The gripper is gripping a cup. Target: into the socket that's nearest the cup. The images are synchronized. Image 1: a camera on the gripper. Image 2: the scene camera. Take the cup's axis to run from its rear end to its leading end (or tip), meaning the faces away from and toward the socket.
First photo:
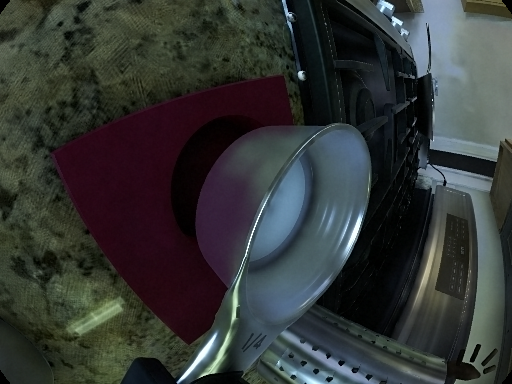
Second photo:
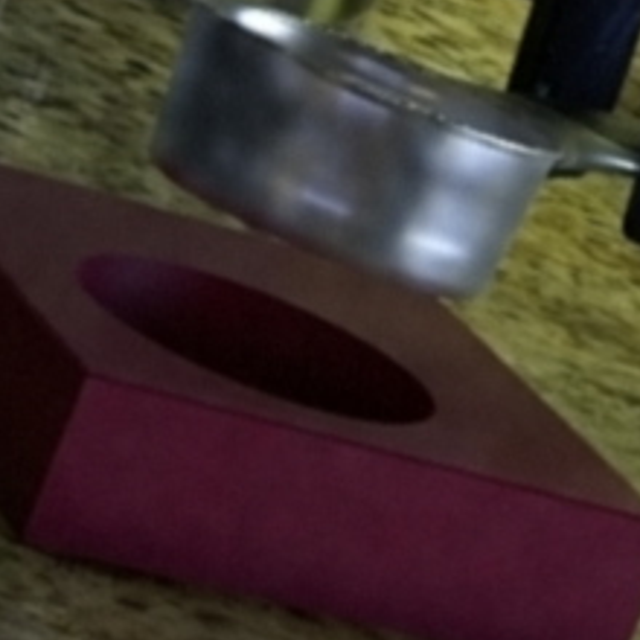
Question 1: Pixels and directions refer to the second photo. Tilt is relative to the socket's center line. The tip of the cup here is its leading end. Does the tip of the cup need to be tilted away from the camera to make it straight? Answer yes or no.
yes
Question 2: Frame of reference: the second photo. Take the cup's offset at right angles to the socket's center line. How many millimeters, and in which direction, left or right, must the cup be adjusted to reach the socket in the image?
1.6 mm, left
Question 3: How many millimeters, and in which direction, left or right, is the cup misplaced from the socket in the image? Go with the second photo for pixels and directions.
1.6 mm, right
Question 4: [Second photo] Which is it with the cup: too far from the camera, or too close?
Too far from the camera, 3.6 mm.
